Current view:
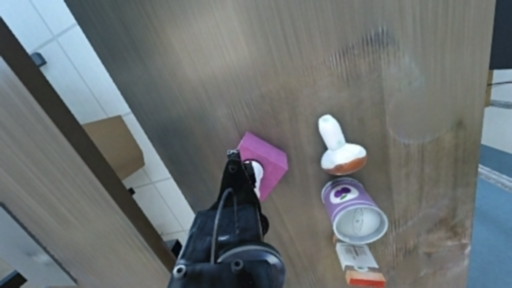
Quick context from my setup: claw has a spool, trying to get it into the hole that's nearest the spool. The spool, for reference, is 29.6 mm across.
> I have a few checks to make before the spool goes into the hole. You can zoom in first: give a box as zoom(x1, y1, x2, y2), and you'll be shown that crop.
zoom(200, 120, 300, 220)
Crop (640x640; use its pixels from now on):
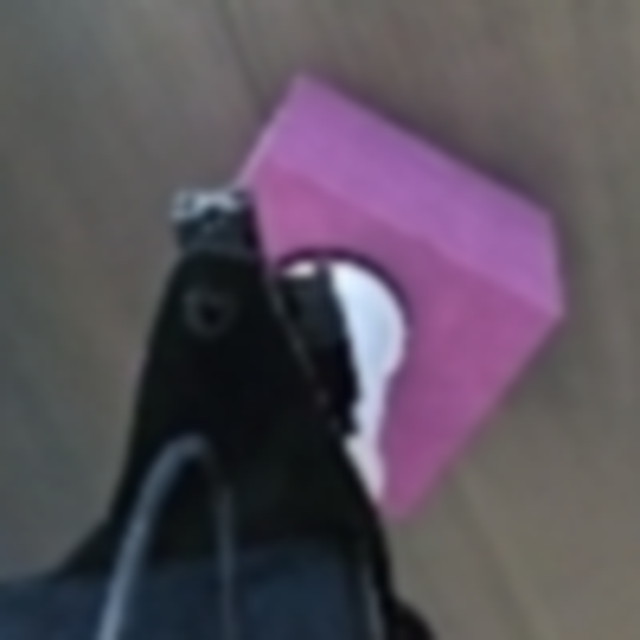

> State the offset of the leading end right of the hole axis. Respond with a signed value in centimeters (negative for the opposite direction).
0.09
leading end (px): (329, 329)
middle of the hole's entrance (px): (327, 320)
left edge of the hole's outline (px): (248, 300)
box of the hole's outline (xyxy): [246, 247, 409, 390]
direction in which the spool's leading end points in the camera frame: [0.11, -0.32, 0.94]
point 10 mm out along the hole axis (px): (320, 348)
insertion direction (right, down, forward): [0.11, -0.38, 0.92]
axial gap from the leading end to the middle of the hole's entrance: 0.28 cm
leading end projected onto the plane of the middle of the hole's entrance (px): (331, 321)
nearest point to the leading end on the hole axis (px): (325, 328)
